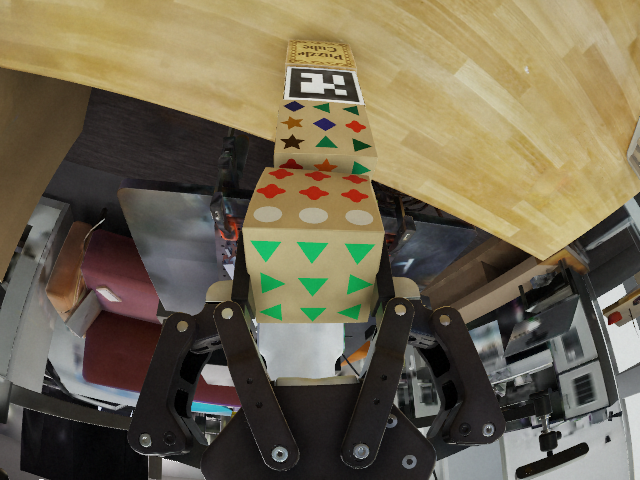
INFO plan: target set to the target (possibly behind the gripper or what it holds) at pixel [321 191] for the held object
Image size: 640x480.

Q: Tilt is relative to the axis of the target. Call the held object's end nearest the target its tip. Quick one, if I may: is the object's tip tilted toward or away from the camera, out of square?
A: Away

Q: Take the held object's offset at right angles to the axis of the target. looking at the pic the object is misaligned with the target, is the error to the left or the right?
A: to the left

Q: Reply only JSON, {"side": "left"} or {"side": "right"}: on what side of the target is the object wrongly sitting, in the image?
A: {"side": "left"}

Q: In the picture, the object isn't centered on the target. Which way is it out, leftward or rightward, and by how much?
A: Leftward, 6.3 mm

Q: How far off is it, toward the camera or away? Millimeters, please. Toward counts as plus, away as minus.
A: -3.3 mm

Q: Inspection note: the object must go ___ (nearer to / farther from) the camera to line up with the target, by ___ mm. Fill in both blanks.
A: Nearer to, 3.3 mm
